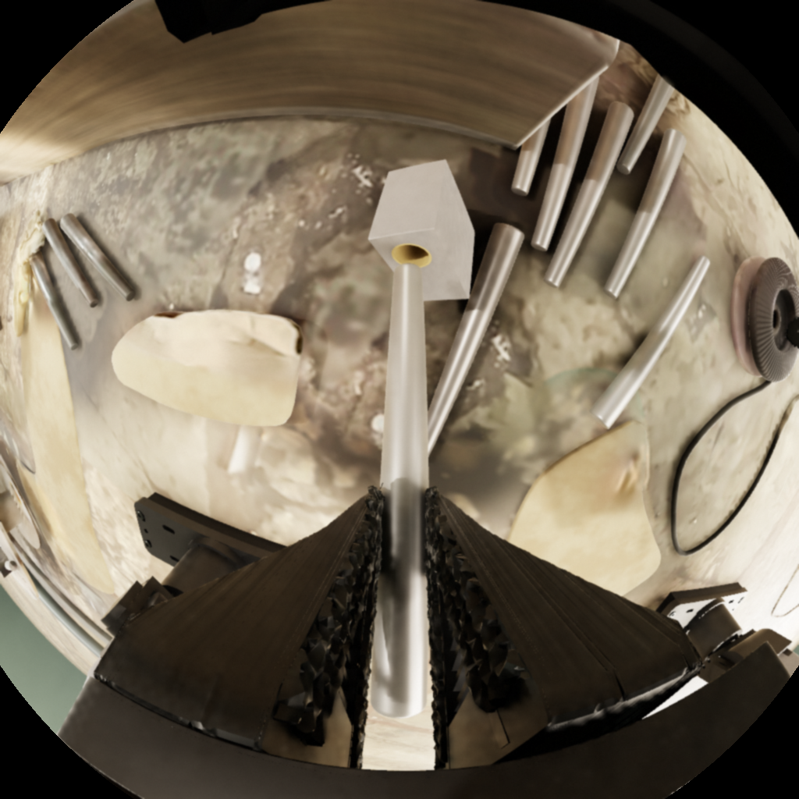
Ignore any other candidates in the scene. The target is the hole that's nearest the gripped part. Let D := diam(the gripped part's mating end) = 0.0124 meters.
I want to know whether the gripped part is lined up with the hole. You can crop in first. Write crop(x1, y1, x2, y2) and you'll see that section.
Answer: crop(350, 230, 520, 400)
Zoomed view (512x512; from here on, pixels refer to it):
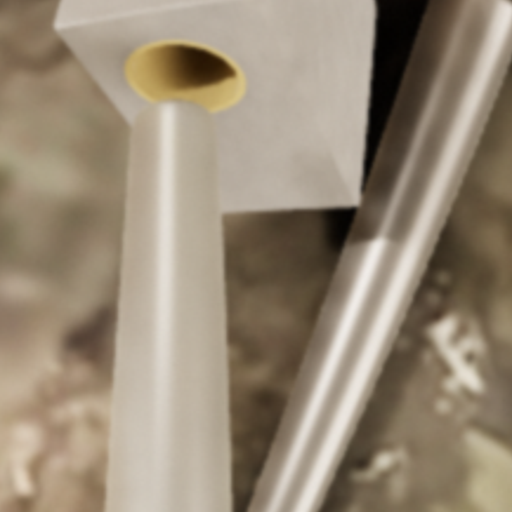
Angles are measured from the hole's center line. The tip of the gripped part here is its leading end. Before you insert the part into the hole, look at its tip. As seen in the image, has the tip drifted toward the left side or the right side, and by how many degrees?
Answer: The left side, 8 degrees
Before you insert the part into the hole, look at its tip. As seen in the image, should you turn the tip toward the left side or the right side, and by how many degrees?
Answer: The right side, 8 degrees
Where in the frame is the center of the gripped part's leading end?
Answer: (174, 121)
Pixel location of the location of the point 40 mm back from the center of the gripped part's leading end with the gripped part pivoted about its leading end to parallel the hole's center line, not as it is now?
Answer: (115, 426)
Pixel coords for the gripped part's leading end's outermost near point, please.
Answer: (179, 95)
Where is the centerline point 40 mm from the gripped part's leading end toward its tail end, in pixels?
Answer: (170, 425)
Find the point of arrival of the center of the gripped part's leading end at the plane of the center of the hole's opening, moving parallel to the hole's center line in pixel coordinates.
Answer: (186, 62)
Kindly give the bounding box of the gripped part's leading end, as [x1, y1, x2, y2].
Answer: [131, 95, 217, 145]
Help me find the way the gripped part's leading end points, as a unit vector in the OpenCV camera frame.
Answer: [0.02, -0.97, 0.26]
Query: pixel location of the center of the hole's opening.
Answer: (185, 78)
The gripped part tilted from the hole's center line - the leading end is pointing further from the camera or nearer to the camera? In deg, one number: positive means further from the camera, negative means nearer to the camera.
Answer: +4
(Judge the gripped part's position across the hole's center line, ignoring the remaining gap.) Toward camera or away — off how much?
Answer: 3.5 mm toward the camera.
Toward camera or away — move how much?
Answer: 3.5 mm away from the camera.
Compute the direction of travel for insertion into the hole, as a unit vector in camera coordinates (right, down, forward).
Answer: [0.17, -0.96, 0.21]
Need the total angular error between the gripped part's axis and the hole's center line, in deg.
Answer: 9°
